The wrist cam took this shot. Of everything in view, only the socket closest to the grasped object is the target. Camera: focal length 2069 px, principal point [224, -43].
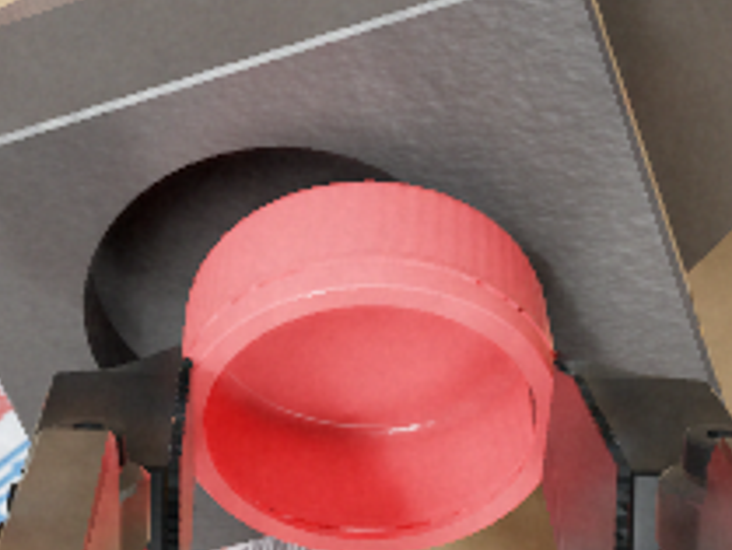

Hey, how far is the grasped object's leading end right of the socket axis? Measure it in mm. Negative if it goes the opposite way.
9.5
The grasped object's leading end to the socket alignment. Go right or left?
left
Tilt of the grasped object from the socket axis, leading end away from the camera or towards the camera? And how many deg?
7° towards
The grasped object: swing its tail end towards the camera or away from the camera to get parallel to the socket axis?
towards
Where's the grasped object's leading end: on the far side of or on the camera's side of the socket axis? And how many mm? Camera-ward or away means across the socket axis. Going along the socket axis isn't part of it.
3.2 mm to the camera's side
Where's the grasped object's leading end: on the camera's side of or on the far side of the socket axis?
camera's side
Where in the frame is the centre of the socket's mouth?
[279, 313]
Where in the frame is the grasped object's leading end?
[364, 307]
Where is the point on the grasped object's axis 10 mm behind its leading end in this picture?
[367, 373]
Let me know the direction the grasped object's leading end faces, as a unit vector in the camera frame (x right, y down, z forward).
[0.02, -0.56, 0.83]
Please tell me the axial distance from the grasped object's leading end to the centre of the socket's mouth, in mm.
3.7
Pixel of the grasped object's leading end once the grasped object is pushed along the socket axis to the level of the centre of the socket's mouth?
[363, 287]
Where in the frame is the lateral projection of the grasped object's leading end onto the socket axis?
[279, 333]
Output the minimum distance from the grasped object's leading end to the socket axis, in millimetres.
10.0
